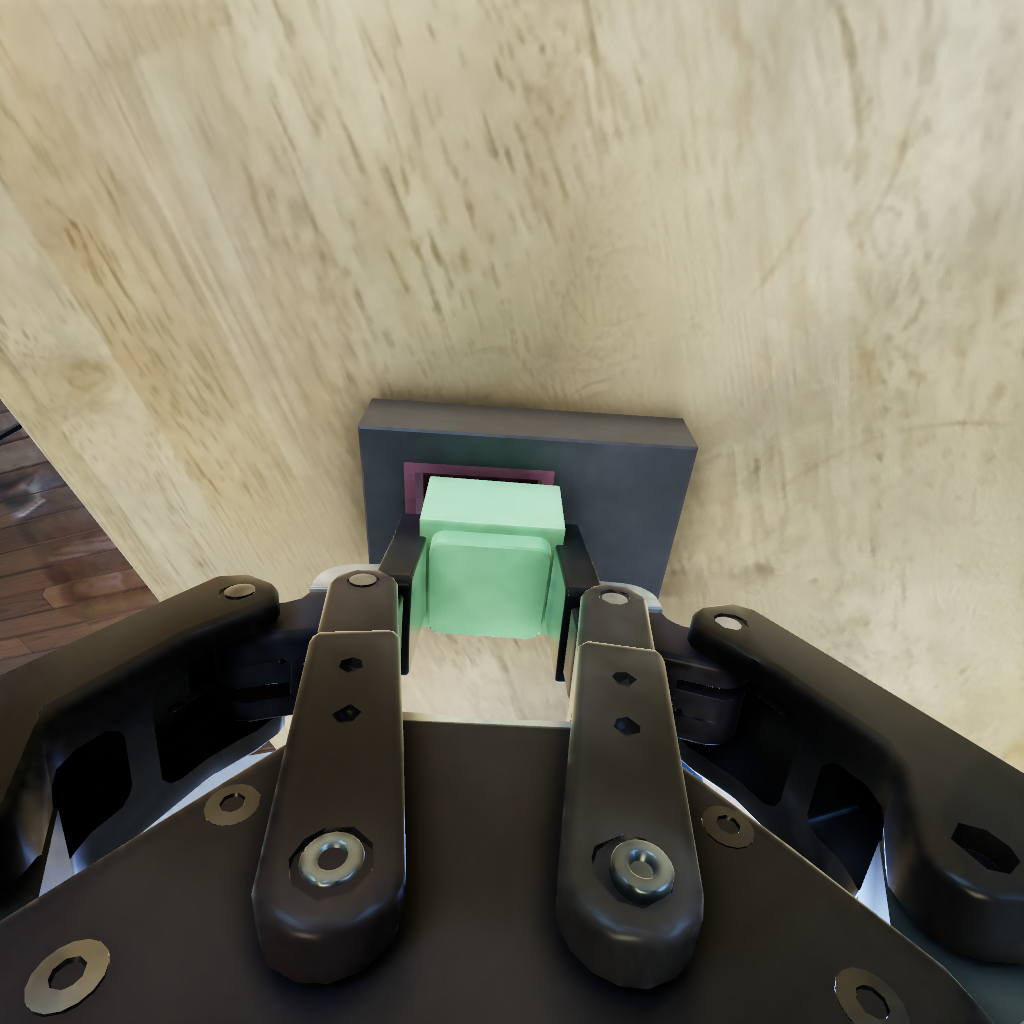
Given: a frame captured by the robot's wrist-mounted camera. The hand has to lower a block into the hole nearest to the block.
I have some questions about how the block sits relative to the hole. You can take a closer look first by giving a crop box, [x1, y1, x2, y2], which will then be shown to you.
[340, 380, 600, 640]
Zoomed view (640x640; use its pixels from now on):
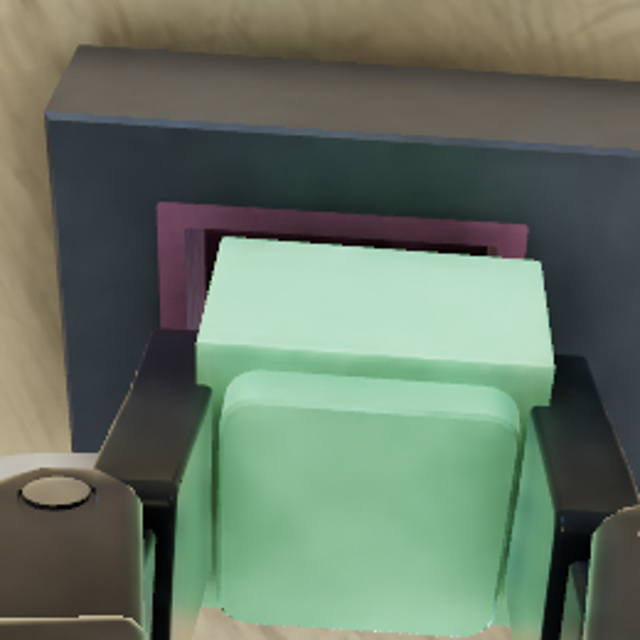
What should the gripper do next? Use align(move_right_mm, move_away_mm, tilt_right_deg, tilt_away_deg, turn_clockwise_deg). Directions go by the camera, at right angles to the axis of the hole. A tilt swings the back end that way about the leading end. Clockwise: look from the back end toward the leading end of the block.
align(-3.8, 3.3, 0, 1, -1)
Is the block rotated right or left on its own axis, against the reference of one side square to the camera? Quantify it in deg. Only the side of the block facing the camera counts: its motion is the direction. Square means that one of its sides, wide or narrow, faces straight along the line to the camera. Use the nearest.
1° right
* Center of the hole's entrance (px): (336, 365)
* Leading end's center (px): (371, 378)
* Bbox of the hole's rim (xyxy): [184, 227, 498, 487]
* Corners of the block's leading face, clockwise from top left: (221, 235), (541, 259), (504, 505), (217, 486)
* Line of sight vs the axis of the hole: 35°
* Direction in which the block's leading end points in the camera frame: [0.00, -0.54, 0.84]
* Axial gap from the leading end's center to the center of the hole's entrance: 0.007 m
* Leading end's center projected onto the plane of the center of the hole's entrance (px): (373, 343)
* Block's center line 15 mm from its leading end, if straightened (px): (365, 469)
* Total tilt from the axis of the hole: 1°
